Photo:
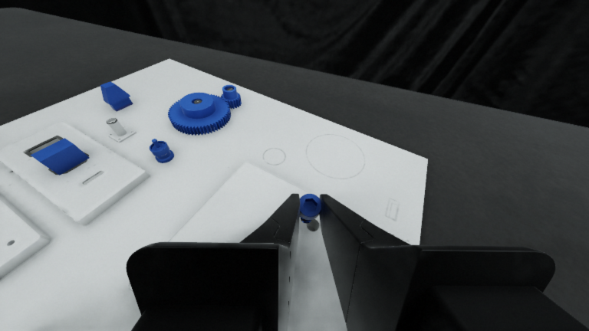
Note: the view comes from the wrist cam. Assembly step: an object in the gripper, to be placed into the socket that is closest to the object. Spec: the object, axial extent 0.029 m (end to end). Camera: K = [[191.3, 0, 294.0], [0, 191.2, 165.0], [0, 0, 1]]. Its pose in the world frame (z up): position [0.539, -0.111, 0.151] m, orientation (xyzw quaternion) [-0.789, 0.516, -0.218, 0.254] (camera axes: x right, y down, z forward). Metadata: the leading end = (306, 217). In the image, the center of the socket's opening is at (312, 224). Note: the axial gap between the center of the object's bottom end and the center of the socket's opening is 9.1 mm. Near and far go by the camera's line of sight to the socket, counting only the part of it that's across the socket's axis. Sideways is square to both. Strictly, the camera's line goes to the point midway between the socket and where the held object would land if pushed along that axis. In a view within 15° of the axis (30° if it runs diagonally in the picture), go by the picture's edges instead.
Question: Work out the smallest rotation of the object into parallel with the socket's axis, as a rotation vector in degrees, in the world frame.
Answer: [-1, 11, 0]
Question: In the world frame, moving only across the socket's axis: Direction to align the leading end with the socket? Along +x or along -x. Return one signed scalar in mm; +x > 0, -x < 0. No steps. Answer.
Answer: 0.7
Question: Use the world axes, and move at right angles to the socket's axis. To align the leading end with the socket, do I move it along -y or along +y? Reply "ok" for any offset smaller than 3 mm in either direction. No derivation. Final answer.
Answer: -y
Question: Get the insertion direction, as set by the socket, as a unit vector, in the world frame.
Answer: [0.00, 0.00, -1.00]
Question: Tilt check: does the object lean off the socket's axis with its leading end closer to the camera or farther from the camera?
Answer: Farther
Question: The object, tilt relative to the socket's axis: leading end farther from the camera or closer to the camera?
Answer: Farther
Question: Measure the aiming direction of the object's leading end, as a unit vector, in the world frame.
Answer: [0.19, 0.01, -0.98]
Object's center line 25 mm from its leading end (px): (309, 206)
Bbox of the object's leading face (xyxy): [300, 210, 312, 223]
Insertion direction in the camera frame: [-0.08, 0.63, 0.78]
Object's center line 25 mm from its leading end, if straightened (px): (311, 198)
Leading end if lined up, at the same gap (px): (315, 219)
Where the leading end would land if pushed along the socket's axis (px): (304, 222)
